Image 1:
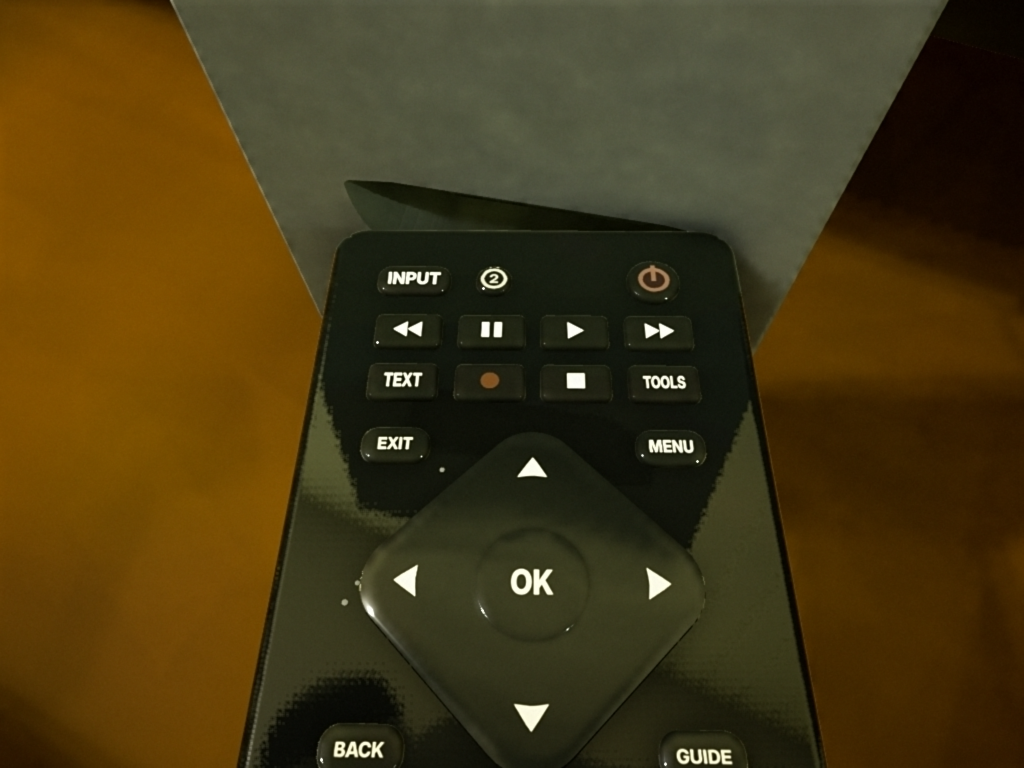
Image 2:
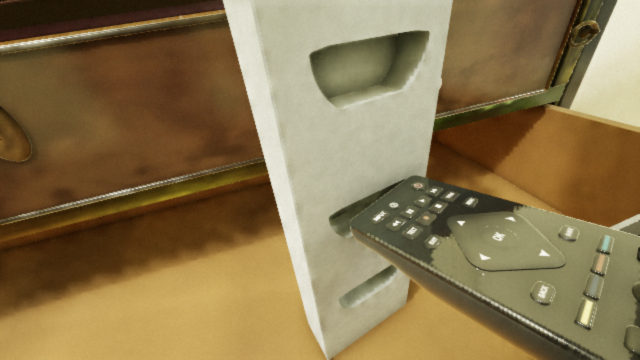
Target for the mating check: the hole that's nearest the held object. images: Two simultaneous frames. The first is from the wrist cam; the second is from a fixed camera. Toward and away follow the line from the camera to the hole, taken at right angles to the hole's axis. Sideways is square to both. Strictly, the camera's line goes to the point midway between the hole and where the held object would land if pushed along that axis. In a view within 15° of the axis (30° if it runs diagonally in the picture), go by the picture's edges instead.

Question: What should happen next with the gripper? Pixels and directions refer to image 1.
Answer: Swing the held object's back end 10° left and 8° farther from the camera, pivoting on its leading end. Move the held object 1.6 mm left and 2.6 mm farther from the camera. Then push it straight in.
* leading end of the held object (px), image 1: (532, 272)
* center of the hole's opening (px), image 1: (527, 250)
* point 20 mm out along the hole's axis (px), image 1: (499, 360)
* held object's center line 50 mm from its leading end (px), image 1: (531, 604)
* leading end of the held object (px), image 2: (383, 210)
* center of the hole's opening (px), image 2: (373, 209)
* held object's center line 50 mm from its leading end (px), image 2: (491, 256)
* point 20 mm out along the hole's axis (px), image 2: (400, 231)
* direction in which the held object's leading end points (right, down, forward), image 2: [-0.64, -0.27, 0.72]
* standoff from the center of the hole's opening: 5.5 mm
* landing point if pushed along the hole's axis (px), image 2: (376, 204)
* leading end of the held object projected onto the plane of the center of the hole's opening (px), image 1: (540, 243)
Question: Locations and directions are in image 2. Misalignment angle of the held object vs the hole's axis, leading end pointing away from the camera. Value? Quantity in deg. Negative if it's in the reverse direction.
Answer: -2
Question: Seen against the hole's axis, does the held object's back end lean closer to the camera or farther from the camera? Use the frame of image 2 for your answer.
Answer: farther
